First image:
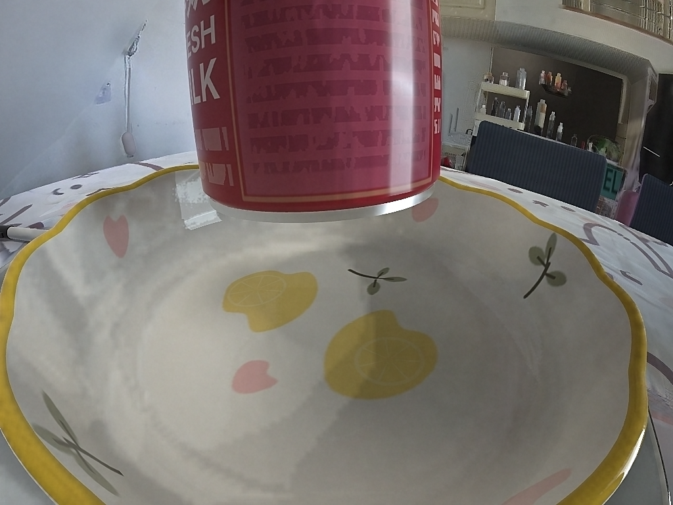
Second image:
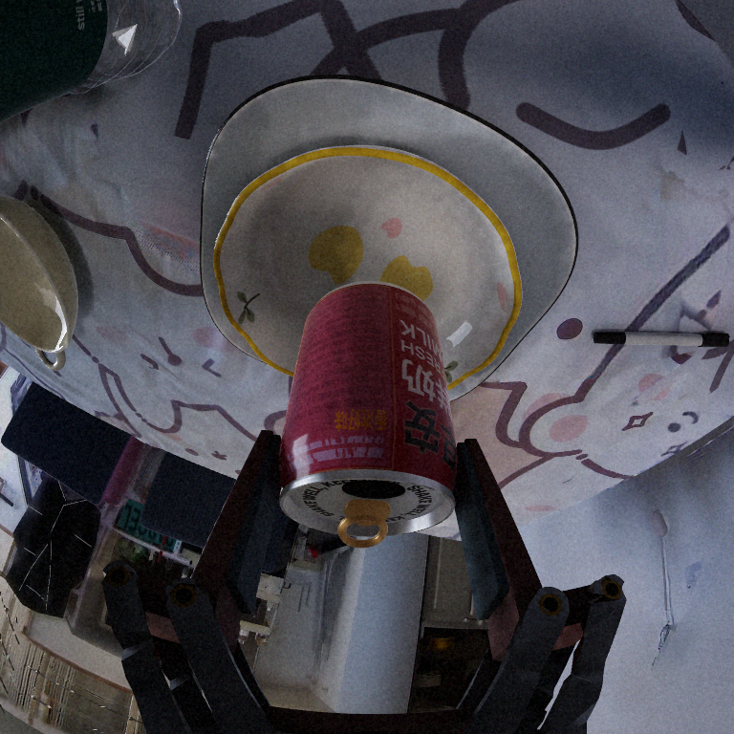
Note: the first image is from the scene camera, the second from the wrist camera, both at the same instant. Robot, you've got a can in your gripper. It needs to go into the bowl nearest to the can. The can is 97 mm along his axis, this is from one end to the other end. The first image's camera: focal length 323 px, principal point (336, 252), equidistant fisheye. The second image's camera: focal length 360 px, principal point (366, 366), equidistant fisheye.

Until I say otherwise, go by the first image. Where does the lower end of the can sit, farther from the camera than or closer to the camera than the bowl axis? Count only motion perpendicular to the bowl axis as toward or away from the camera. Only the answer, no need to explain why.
farther
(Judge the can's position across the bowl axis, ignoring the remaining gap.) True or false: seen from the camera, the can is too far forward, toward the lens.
False
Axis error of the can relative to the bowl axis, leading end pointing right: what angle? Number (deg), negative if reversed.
7
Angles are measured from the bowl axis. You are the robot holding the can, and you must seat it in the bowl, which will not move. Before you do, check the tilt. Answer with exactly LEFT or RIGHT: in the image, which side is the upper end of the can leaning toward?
LEFT
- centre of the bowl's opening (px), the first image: (329, 216)
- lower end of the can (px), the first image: (321, 182)
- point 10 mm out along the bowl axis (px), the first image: (333, 176)
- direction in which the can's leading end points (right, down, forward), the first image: [0.04, 0.89, 0.45]
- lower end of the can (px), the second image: (370, 334)
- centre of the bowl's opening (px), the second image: (360, 304)
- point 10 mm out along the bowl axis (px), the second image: (356, 318)
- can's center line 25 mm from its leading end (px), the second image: (370, 372)
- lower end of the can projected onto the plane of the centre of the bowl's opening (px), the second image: (372, 327)
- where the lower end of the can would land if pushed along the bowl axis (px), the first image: (320, 198)
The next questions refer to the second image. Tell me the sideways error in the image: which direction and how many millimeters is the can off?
Right, 8.0 mm
